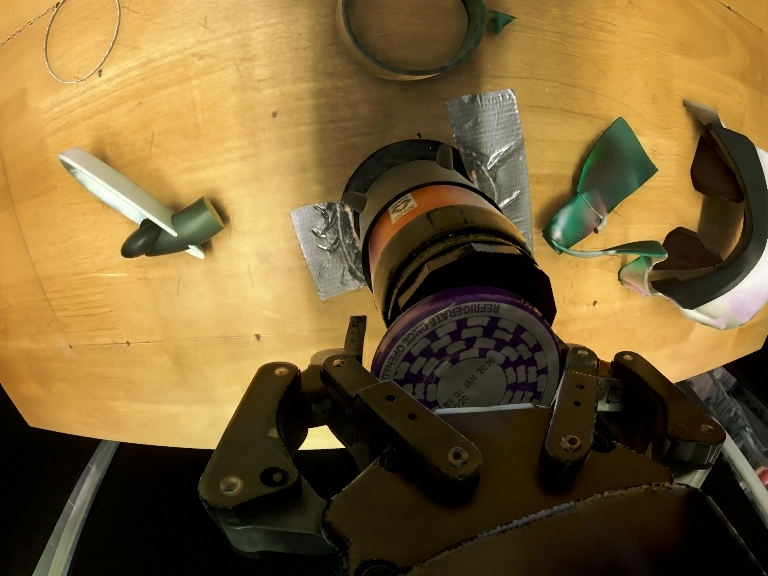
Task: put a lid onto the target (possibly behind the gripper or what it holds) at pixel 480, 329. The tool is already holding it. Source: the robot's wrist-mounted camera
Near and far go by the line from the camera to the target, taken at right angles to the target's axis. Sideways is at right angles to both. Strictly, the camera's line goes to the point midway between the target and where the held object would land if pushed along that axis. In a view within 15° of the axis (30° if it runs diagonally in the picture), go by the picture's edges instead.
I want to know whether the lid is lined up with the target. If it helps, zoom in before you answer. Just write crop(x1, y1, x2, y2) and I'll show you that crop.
crop(220, 160, 560, 500)
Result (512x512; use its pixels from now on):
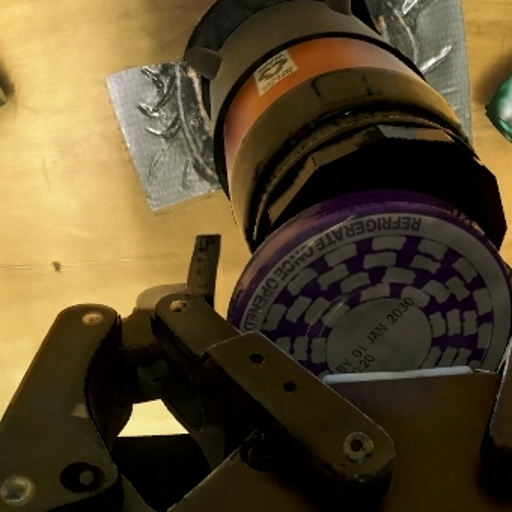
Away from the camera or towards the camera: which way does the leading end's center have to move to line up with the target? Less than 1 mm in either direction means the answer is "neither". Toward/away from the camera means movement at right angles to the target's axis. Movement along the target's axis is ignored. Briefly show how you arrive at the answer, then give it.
Leading end at (371, 327), target at (392, 255)
Gap along the axis ≈ 9.0 mm
Pushed straight on, it lands at (362, 302)
Its miss has a component of 30.5 px away from the camera
Scale that way ≈ 3.15 px/mm
Offset = 30.5 / 3.15 = 9.7 mm
Final answer: towards
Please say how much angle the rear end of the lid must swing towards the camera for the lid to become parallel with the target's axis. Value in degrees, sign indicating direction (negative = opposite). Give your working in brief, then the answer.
If it were straight, the lid would be seen about 45° from end-on
It's seen about 34° from end-on
Its rear end leans 45 - 34 = 11° towards the camera, so its leading end points away from the camera
Final answer: -11
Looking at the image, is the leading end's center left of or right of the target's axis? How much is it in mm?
11.1 mm left
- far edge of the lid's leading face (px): (414, 420)
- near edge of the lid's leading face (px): (312, 204)
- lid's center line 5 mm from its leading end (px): (376, 338)
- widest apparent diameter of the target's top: 250 px
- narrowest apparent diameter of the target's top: 196 px
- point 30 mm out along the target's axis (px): (436, 344)
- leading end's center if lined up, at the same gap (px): (404, 279)
